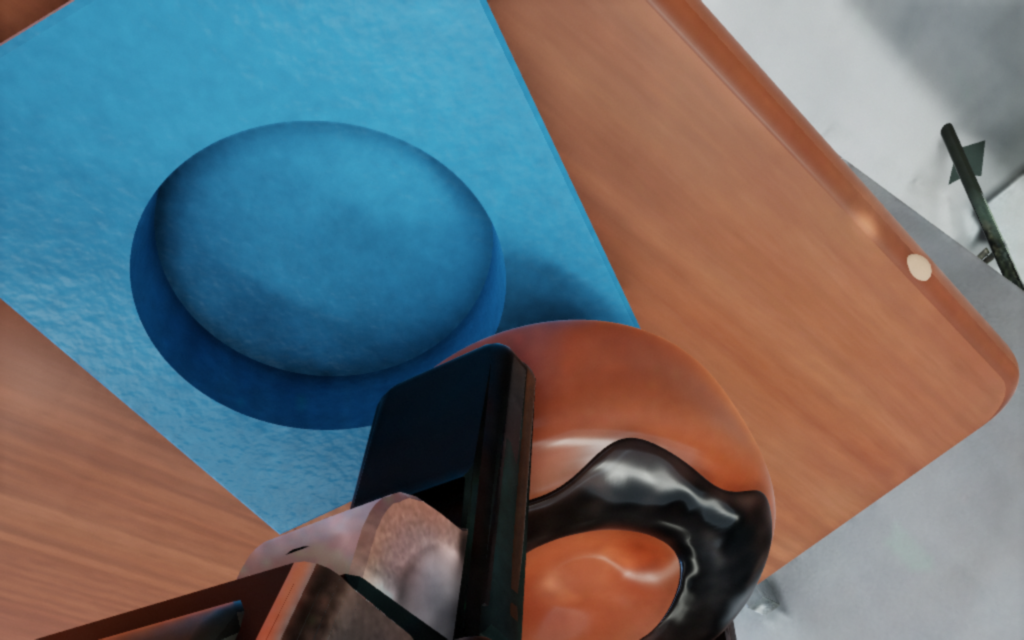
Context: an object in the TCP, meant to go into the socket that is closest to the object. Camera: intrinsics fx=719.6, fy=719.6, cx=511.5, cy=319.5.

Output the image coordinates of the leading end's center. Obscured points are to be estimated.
[552, 461]
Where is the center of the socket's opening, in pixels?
[328, 297]
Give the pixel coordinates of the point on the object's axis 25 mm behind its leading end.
[586, 591]
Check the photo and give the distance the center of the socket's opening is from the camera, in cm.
12.6 cm
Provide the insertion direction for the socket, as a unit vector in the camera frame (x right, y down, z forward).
[-0.16, -0.57, 0.80]
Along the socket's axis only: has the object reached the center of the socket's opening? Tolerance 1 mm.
No
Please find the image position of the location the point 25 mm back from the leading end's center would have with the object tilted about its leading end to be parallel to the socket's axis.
[589, 594]
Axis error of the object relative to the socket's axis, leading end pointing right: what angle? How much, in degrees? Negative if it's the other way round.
1
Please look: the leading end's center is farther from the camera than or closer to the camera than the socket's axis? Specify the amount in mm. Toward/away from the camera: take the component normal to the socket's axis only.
Farther, 21.6 mm
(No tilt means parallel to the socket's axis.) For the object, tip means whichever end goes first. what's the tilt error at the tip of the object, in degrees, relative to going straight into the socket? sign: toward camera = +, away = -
-2°
